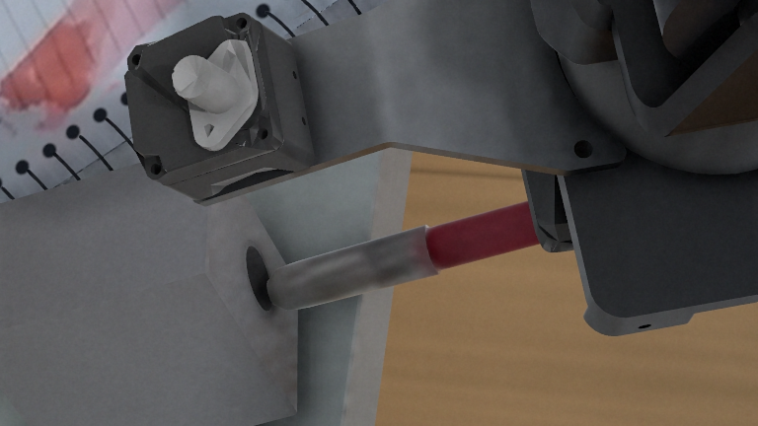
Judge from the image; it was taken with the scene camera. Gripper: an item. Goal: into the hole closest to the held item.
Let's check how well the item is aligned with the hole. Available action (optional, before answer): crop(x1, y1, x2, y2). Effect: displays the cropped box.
crop(180, 180, 400, 400)
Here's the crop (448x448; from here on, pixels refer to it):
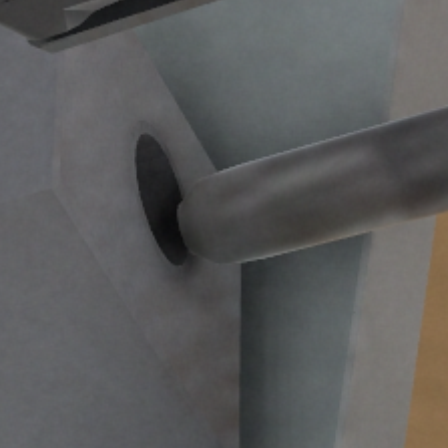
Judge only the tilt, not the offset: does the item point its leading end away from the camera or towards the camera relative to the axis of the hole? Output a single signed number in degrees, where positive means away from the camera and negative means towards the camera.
0
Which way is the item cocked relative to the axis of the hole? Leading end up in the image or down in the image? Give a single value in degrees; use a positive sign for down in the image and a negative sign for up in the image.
0
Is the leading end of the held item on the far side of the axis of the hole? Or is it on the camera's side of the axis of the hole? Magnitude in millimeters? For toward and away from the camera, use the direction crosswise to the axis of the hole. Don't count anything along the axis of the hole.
2 mm to the far side
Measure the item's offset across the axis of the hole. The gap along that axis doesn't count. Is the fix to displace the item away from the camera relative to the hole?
No
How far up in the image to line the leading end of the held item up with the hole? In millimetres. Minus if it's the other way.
4
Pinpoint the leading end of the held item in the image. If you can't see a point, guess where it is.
[182, 230]
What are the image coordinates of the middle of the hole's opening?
[162, 199]
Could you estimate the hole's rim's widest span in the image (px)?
137
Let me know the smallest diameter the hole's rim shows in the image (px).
40
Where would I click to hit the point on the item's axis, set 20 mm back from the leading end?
[344, 186]
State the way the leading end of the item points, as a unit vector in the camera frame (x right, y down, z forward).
[-0.94, 0.26, 0.23]
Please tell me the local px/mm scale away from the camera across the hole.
2.6
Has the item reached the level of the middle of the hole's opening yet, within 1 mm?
yes
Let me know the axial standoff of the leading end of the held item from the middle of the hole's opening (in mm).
1
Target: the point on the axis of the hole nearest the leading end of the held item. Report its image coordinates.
[167, 197]
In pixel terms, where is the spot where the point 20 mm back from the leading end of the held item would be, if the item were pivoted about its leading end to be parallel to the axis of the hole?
[344, 185]
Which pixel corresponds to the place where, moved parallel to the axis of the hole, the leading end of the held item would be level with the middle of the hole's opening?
[177, 231]
